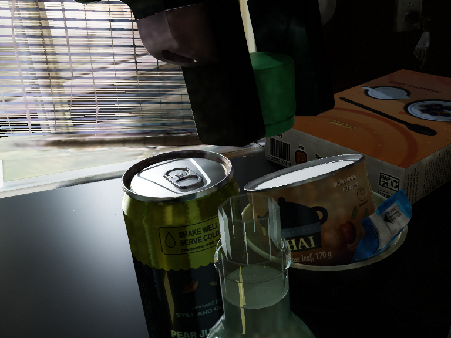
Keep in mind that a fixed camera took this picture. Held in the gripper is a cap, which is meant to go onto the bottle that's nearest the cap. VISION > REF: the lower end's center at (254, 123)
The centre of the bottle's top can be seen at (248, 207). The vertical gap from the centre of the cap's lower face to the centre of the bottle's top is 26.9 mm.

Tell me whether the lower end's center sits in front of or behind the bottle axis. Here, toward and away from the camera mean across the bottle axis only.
behind
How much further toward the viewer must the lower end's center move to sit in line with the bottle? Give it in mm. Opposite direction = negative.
4.4
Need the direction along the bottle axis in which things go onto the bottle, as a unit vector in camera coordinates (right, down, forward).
[0.09, 0.91, 0.42]
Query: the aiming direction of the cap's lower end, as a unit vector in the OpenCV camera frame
[0.08, 0.90, 0.43]
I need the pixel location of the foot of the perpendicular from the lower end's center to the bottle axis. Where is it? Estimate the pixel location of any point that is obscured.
(242, 129)
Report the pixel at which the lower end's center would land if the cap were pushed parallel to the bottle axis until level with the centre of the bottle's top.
(260, 199)
